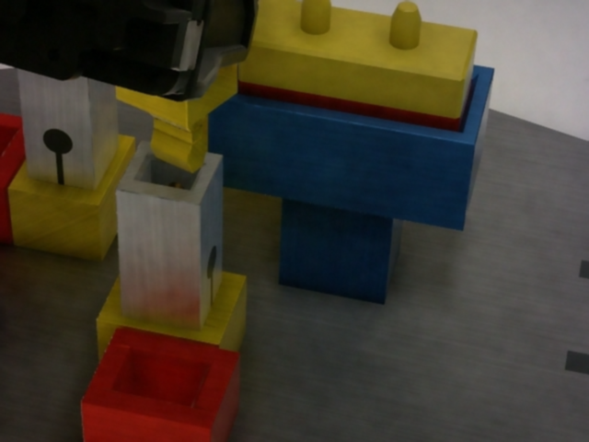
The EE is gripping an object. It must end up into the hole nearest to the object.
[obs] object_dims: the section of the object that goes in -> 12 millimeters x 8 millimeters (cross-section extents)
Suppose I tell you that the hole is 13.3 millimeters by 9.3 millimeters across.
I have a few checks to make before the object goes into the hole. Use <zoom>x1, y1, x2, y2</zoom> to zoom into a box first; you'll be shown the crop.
<zoom>120, 90, 280, 250</zoom>
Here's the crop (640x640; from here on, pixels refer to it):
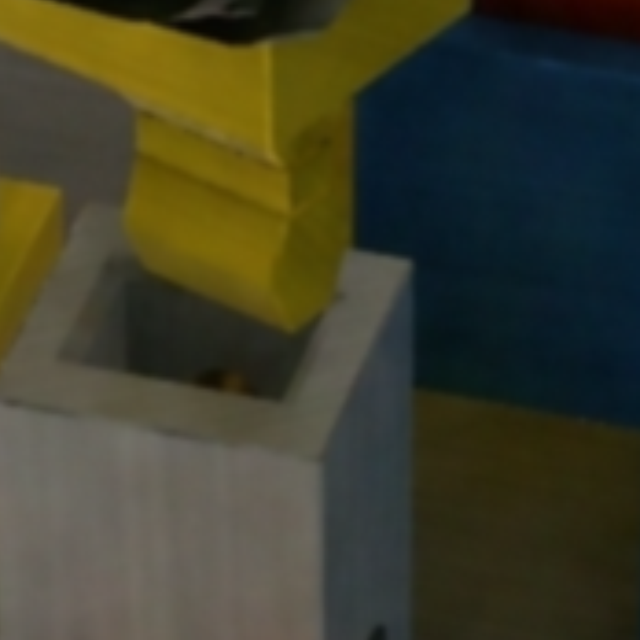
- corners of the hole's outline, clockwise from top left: (117, 256), (335, 297), (287, 398), (65, 356)
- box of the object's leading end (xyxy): [136, 235, 340, 341]
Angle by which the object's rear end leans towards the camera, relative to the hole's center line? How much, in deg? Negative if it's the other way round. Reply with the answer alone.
-3
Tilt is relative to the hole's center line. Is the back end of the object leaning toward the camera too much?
No
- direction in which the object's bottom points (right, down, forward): [-0.02, 0.80, 0.60]
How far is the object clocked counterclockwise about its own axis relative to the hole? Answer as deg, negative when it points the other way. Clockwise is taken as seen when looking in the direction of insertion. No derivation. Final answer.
-21
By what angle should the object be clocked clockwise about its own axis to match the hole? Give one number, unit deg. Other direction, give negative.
-21
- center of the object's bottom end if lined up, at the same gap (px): (200, 287)
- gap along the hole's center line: 3.1 mm
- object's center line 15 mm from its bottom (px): (231, 86)
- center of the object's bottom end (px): (238, 288)
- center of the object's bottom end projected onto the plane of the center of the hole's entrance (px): (238, 327)
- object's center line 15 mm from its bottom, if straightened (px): (235, 94)
